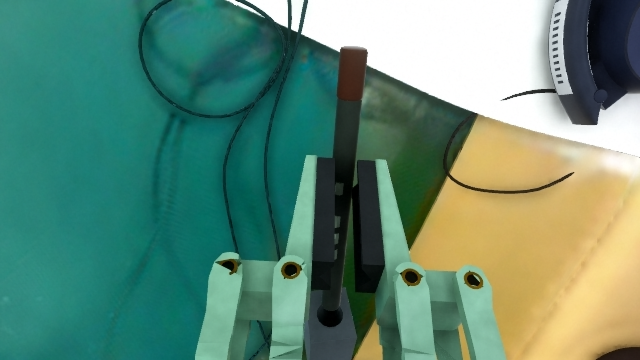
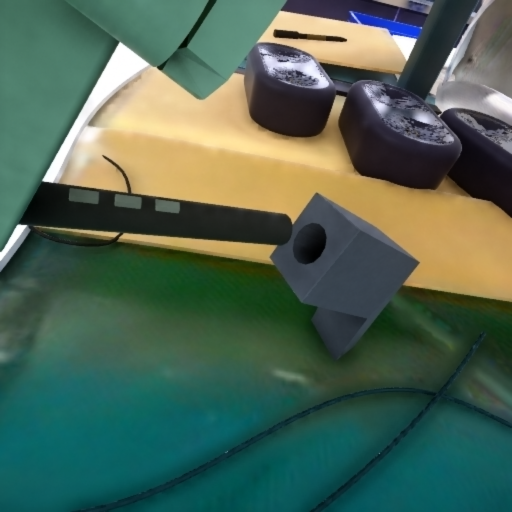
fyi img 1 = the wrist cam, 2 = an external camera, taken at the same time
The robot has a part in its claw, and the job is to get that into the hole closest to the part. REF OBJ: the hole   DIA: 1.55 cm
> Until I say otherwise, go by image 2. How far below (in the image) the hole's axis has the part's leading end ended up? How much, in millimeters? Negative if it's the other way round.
-1.1
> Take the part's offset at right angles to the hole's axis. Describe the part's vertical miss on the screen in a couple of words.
Too far up
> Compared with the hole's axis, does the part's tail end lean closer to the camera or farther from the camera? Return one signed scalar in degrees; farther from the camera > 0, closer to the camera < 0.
8
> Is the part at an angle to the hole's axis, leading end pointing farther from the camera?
no
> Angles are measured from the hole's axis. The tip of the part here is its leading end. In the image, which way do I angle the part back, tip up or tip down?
Tip down
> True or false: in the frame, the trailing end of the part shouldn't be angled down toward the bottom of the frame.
True
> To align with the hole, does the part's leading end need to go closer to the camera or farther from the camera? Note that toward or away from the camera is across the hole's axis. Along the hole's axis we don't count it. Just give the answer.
farther
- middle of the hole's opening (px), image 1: [329, 314]
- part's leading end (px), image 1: [330, 305]
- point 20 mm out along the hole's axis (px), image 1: [332, 296]
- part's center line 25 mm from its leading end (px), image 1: [333, 269]
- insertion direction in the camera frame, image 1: [-0.05, 0.72, 0.69]
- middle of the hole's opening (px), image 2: [308, 243]
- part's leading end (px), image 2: [285, 229]
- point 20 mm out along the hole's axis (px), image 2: [268, 226]
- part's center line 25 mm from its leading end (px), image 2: [213, 222]
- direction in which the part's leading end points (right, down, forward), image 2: [0.89, 0.05, 0.46]
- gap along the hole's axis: 13.9 mm
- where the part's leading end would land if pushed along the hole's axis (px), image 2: [312, 241]
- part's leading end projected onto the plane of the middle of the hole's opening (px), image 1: [329, 316]
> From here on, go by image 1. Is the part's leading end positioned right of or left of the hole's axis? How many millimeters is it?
0.4 mm left
